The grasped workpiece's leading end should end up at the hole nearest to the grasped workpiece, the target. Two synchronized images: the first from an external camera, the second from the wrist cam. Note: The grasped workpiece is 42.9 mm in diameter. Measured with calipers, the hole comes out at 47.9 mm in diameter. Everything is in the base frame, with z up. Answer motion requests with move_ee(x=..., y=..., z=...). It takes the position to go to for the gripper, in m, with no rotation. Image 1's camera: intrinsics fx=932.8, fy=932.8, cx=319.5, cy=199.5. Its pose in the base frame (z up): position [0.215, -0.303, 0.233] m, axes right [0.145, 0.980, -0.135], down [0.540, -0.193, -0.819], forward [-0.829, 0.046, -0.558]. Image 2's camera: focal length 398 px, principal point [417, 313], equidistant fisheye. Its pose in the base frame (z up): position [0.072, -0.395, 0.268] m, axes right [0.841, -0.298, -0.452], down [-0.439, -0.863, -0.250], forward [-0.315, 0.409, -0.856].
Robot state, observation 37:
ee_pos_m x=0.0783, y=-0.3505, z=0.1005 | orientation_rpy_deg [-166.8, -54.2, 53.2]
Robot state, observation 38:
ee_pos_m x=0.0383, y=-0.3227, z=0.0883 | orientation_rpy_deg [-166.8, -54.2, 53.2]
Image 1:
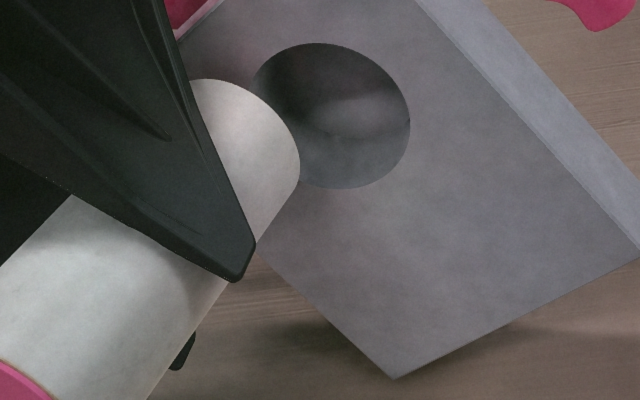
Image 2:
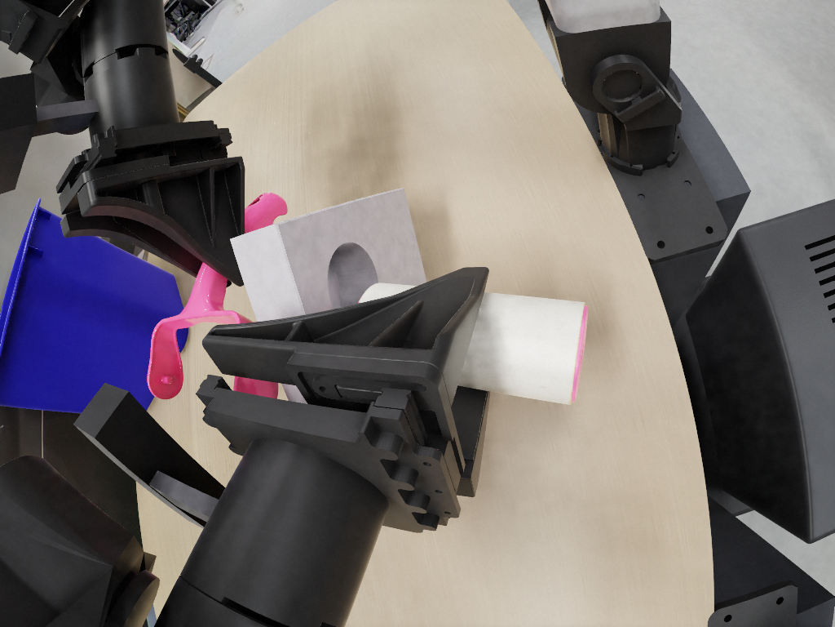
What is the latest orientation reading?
[-166.8, -54.2, 53.2]
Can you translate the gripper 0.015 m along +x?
move_ee(x=0.0533, y=-0.3227, z=0.0883)
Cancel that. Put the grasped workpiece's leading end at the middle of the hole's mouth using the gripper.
move_ee(x=0.0327, y=-0.2951, z=0.0868)
